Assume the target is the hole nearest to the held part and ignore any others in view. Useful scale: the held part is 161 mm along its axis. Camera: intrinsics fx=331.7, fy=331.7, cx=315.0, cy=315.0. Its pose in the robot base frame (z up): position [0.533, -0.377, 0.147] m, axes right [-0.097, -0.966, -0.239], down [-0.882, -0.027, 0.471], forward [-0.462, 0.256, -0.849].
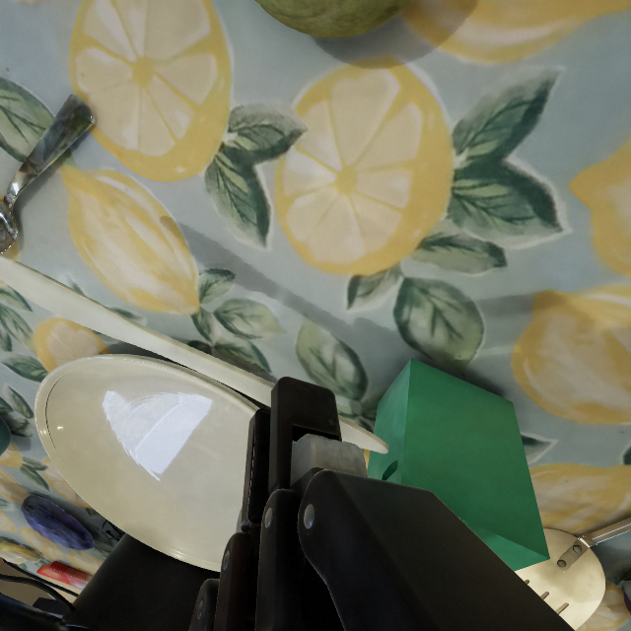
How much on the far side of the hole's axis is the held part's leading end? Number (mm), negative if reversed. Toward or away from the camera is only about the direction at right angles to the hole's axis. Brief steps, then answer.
Leading end at [387, 449], hole at [389, 470]
Gap along the axis ≈ 5.3 mm
Pushed straight in, it lands at [400, 455]
Its miss has a component of 5.2 px to the near side
Scale that way ≈ 0.9 px/mm
Offset = 5.2 / 0.9 = 5.8 mm
=> -5.8
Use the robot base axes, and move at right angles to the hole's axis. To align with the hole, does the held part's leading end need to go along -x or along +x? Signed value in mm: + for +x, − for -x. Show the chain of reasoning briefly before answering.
Move toward the bottom of the picture ≈ 6.7 mm, along [-0.59, 0.28, 0.75]
Move to the far side ≈ 5.8 mm, along [-0.68, 0.32, -0.66]
x: 6.7 × -0.59 + 5.8 × -0.68 = -7.9 mm
=> -7.9
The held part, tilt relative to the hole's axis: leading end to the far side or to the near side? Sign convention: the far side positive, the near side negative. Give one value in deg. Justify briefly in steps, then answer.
If it were straight, the held part would be seen about 73° from end-on
It's seen about 61° from end-on
Its back end leans 73 - 61 = 12° to the near side, so its leading end points to the far side
=> 12
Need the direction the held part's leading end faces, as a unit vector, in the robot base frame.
[-0.56, -0.82, -0.12]
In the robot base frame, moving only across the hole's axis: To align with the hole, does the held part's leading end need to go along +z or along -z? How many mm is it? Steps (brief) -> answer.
Move toward the bottom of the picture ≈ 6.7 mm, along [-0.59, 0.28, 0.75]
Move to the far side ≈ 5.8 mm, along [-0.68, 0.32, -0.66]
z: 6.7 × 0.75 + 5.8 × -0.66 = 1.2 mm
=> 1.2 mm +z
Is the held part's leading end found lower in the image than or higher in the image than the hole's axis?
higher
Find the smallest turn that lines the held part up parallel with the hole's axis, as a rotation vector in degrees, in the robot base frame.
[-6, 3, 9]
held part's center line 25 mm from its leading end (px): [330, 422]
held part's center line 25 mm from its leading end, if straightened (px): [327, 422]
